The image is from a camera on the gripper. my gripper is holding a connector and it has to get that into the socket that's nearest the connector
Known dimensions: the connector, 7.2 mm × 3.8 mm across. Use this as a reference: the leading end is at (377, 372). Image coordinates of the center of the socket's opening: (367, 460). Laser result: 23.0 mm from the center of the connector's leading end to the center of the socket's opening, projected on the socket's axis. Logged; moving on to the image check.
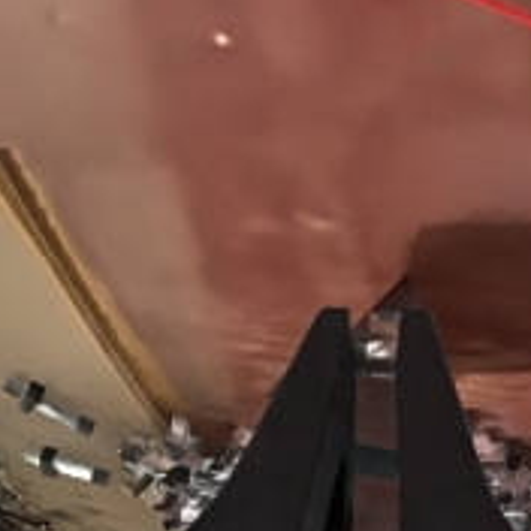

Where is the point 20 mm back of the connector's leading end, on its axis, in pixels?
(385, 322)
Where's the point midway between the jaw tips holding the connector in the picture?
(377, 338)
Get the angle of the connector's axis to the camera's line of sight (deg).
16°
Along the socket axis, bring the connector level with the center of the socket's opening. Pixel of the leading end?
(366, 461)
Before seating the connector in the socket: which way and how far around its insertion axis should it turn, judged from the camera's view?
clockwise 10°
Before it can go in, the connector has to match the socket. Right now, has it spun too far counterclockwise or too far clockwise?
counterclockwise
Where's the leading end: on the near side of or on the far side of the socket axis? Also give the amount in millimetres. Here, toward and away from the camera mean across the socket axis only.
near side, 0.2 mm
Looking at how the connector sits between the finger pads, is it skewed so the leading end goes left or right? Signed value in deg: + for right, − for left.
-6
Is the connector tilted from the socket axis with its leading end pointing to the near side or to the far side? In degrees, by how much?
far side, 18°
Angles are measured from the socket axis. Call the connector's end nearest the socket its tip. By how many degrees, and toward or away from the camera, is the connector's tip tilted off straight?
18 degrees, away from the camera.
